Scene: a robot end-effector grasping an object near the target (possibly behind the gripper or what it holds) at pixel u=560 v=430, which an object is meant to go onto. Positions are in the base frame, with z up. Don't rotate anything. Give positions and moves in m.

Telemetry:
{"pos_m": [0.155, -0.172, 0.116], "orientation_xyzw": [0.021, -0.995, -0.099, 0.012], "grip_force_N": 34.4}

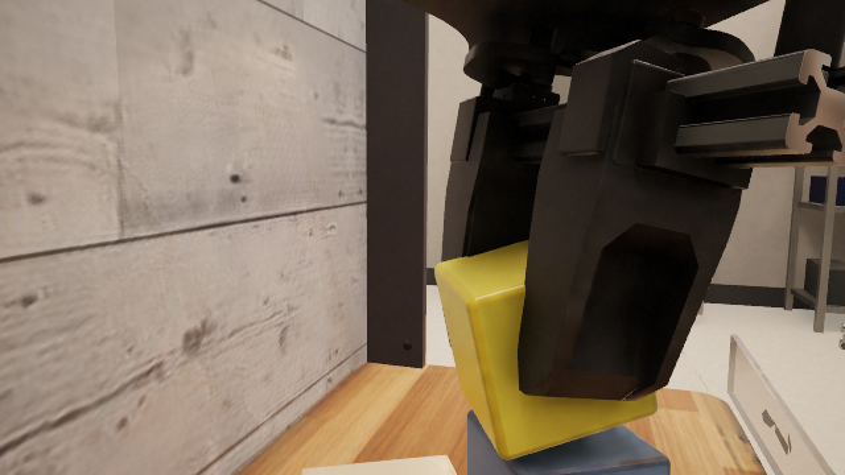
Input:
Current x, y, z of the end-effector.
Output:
[0.155, -0.172, 0.116]
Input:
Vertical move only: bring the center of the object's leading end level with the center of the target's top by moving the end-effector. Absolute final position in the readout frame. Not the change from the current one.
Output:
[0.155, -0.172, 0.110]
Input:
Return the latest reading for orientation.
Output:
[0.021, -0.995, -0.099, 0.012]
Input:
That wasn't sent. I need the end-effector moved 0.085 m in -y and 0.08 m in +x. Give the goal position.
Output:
[0.235, -0.257, 0.116]
